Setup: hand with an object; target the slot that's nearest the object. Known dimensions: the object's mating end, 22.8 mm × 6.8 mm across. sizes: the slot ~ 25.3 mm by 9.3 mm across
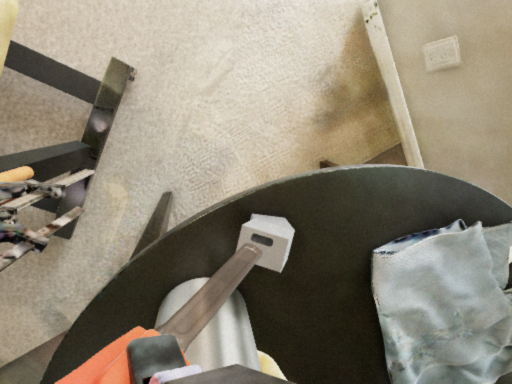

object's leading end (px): (255, 248)
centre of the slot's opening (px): (261, 239)
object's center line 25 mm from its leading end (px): (248, 254)
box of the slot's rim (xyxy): [250, 232, 273, 247]
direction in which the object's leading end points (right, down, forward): [0.25, -0.07, 0.97]
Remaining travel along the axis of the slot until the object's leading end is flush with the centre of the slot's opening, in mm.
Hard to tell from this far: about 0 to 23 mm. A closer look would help.
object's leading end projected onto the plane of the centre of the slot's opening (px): (255, 247)
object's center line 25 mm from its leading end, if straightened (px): (248, 254)
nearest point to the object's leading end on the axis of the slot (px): (261, 240)
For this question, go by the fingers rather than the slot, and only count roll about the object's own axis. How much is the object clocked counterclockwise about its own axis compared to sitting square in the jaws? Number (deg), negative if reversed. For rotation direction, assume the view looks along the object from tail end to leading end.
-8
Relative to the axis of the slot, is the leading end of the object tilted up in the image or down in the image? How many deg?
1 deg up
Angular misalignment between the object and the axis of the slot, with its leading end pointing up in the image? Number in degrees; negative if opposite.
1
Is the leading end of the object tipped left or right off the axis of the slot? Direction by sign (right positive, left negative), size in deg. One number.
-1
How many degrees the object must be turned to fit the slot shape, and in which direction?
13° counterclockwise
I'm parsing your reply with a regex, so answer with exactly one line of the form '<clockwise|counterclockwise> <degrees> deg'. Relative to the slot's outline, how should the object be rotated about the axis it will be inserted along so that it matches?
counterclockwise 13 deg
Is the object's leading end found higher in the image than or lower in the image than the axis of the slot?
lower
